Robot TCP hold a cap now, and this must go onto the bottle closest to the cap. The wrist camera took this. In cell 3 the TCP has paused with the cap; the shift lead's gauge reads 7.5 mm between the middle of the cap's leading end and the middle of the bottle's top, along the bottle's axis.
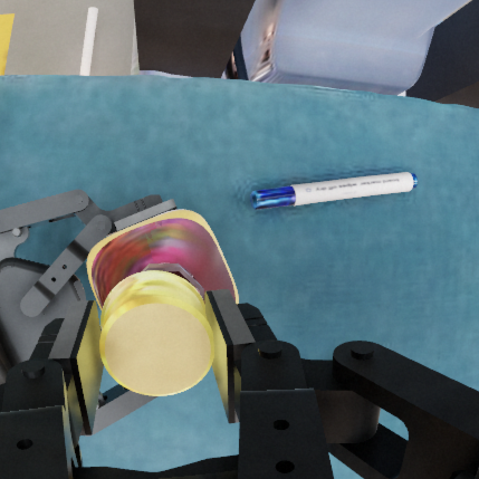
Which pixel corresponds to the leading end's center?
(154, 319)
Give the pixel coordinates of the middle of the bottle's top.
(164, 306)
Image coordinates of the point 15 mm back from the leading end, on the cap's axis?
(155, 339)
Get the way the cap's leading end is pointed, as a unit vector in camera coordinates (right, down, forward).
[-0.08, -0.16, 0.98]
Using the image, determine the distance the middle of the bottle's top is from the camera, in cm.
15.2 cm
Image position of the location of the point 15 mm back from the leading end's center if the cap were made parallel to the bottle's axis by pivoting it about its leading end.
(154, 330)
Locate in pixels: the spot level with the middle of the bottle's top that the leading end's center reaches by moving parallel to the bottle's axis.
(154, 315)
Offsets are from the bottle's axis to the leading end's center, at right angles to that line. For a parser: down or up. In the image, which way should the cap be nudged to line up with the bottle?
up
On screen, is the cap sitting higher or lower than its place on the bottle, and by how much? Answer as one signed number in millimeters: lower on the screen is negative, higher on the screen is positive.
-3 mm
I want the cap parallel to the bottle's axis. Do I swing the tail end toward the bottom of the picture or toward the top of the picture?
Up
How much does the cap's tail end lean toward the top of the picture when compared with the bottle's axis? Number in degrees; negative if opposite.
-11
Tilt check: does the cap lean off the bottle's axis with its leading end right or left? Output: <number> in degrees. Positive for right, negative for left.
-1
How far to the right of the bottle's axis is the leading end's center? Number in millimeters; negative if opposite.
-4
